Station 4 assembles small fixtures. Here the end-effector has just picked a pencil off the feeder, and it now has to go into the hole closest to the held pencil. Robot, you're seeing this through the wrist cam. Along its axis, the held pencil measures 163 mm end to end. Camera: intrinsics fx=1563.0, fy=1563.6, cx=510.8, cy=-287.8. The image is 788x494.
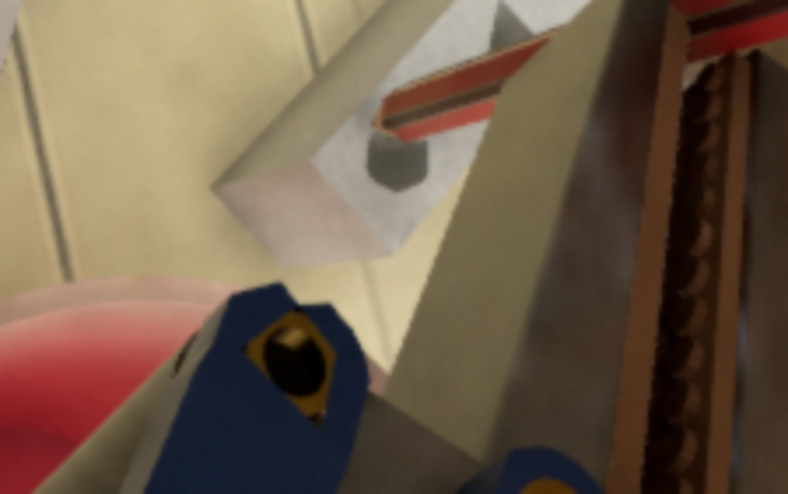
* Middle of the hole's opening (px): [398, 155]
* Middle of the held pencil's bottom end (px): [372, 124]
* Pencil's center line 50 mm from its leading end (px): [499, 83]
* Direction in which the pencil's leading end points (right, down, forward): [-0.39, 0.33, 0.86]
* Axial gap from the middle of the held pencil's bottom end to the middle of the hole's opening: 1 mm
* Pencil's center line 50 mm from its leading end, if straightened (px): [526, 78]

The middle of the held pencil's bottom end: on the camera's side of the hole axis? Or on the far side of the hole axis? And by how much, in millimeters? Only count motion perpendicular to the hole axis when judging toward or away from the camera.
Camera's side, 3 mm

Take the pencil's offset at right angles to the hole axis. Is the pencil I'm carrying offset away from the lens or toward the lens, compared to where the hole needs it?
It's offset toward the lens.

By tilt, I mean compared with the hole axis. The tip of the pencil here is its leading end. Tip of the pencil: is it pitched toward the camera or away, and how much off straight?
Away, 4.3°
